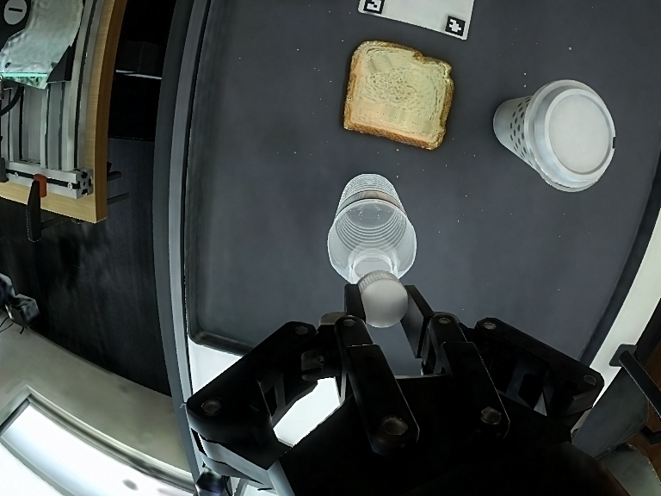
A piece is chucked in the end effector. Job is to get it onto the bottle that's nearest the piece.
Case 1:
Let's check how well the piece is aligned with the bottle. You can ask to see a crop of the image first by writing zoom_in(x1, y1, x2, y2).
zoom_in(320, 250, 420, 350)
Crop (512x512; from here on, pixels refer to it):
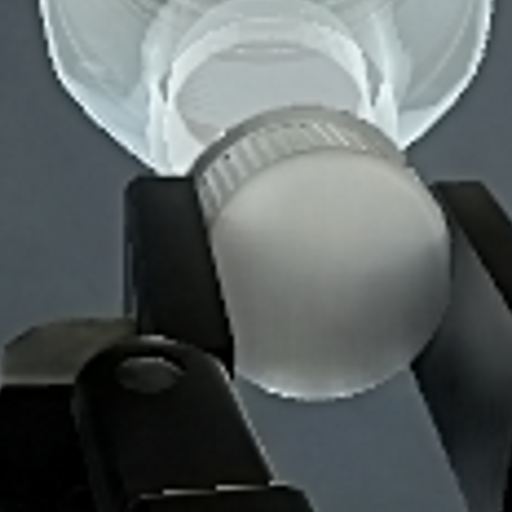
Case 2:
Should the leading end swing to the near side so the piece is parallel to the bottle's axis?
Yes
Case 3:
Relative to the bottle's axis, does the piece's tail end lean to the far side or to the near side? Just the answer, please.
Near side
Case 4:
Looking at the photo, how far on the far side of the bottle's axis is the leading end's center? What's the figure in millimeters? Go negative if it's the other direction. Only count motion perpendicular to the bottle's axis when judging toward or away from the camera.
8.2
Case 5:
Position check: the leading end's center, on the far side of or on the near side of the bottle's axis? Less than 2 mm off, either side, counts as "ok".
Far side
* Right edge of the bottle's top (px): [374, 132]
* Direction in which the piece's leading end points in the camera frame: [-0.04, -0.14, 0.99]
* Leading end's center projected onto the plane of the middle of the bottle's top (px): [296, 203]
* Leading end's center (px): [297, 231]
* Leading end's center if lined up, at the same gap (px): [268, 162]
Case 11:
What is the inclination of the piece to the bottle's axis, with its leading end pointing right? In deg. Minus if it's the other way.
-10
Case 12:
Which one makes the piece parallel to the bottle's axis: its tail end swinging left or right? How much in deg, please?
10° left
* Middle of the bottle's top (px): [268, 135]
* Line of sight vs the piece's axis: 19°
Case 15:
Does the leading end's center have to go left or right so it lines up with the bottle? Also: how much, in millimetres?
2.8 mm left
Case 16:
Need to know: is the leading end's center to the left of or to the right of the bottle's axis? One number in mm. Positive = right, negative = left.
2.8
